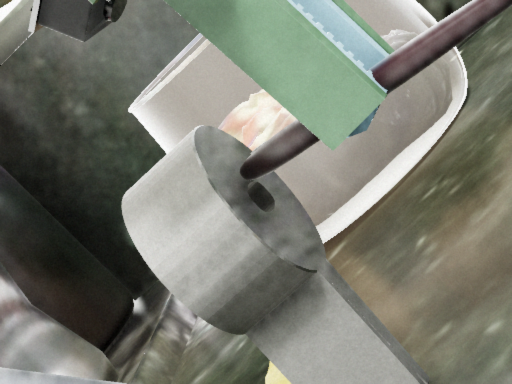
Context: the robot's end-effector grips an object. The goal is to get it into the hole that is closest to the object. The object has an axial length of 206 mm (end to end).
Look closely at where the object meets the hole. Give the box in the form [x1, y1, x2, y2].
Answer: [150, 80, 320, 250]
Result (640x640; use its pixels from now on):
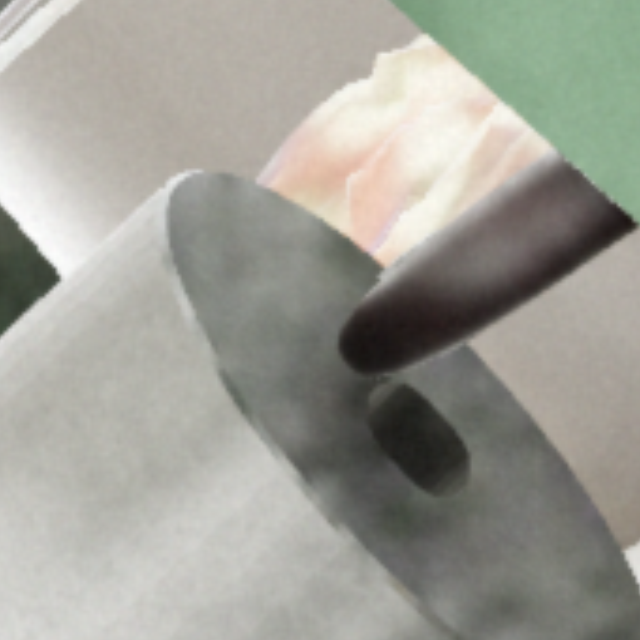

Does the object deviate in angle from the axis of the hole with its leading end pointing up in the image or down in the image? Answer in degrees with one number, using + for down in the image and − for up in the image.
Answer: -7

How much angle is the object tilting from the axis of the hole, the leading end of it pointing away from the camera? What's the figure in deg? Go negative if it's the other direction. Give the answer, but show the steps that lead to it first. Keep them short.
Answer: If it were straight, the object would be seen about 72° from end-on
It's seen about 60° from end-on
Its rear end leans 72 - 60 = 12° towards the camera, so its leading end points away from the camera
Final answer: 12

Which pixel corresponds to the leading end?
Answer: (356, 351)

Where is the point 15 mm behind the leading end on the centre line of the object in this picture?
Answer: (486, 262)

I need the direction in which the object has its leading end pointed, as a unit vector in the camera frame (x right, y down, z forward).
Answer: [-0.72, 0.48, 0.50]

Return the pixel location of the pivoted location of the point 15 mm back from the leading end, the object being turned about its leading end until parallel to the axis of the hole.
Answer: (484, 235)

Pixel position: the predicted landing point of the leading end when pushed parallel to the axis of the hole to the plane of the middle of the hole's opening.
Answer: (342, 364)

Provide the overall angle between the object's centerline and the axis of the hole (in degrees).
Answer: 15
